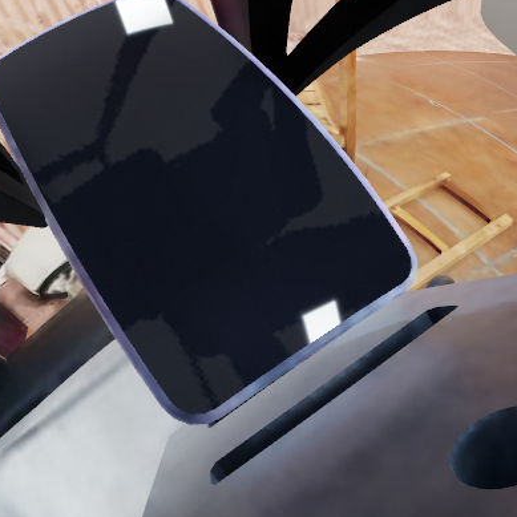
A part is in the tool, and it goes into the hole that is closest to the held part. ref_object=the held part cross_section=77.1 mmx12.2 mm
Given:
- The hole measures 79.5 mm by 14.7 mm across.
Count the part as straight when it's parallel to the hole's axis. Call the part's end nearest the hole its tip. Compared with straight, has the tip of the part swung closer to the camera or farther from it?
closer
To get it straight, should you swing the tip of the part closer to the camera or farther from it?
farther
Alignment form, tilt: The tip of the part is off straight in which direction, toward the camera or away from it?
The tip is off straight by 6° toward the camera.
